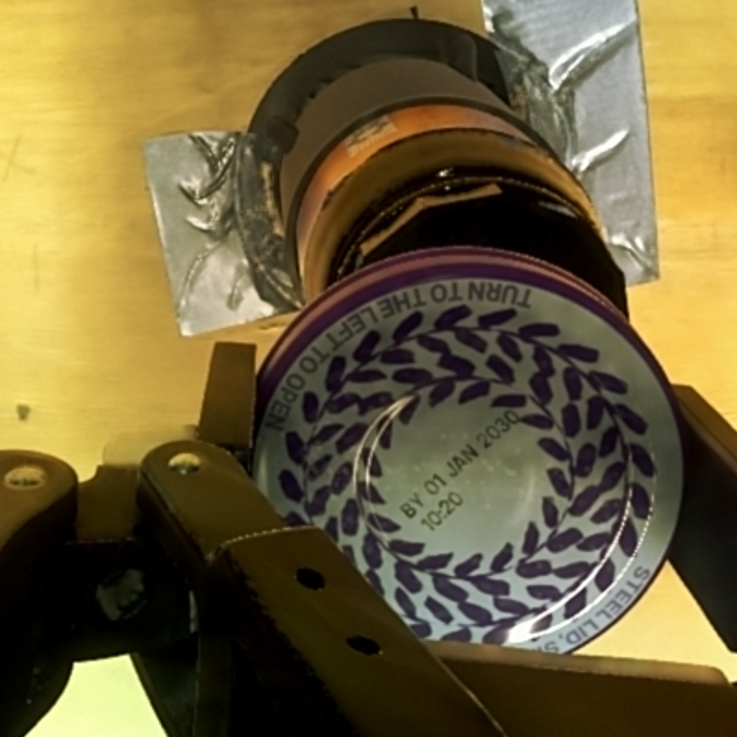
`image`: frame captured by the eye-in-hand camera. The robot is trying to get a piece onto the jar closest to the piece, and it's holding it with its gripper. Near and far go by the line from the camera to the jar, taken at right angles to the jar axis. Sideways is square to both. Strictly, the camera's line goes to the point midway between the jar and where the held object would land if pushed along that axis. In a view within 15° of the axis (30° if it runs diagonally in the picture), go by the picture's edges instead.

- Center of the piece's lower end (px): [454, 454]
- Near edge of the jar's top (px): [428, 206]
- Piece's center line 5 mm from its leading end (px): [460, 470]
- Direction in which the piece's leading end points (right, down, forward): [0.03, -0.18, 0.98]
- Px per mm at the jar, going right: 5.0
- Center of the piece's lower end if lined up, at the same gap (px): [551, 462]
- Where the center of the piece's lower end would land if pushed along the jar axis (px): [410, 330]
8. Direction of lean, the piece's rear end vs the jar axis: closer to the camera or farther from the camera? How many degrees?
Closer, 3°
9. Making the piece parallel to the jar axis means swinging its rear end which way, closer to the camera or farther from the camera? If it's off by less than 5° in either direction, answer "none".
none
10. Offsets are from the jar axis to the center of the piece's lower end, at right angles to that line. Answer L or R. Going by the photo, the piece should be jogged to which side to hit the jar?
R
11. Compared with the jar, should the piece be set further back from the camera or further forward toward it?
Further back
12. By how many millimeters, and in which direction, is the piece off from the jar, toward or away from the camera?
7.2 mm toward the camera
